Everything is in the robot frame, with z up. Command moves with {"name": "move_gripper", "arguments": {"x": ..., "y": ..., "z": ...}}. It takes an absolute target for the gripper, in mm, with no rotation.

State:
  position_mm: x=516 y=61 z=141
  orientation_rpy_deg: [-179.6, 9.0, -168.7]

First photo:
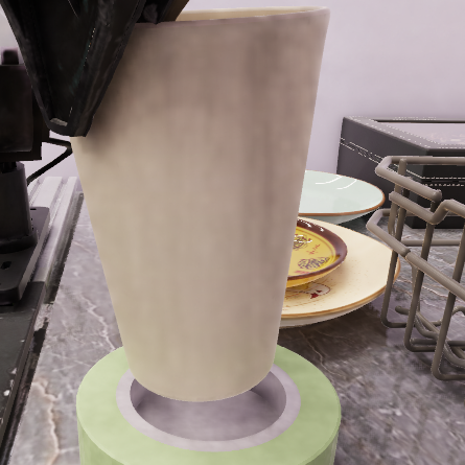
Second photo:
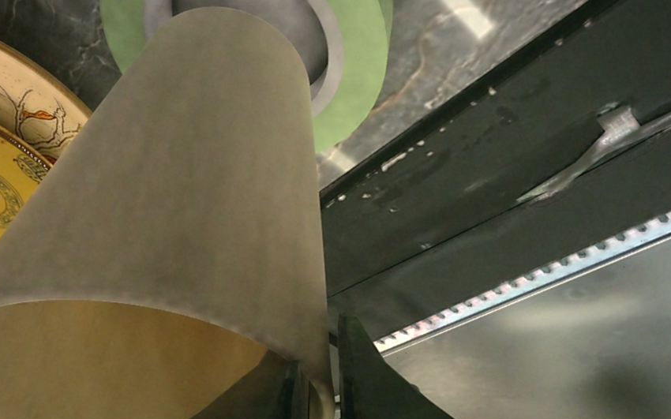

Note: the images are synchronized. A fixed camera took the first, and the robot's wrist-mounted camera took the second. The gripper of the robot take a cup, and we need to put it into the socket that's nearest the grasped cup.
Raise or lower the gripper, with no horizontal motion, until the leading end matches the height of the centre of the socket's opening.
{"name": "move_gripper", "arguments": {"x": 516, "y": 61, "z": 130}}
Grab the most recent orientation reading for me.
[-179.6, 9.0, -168.7]
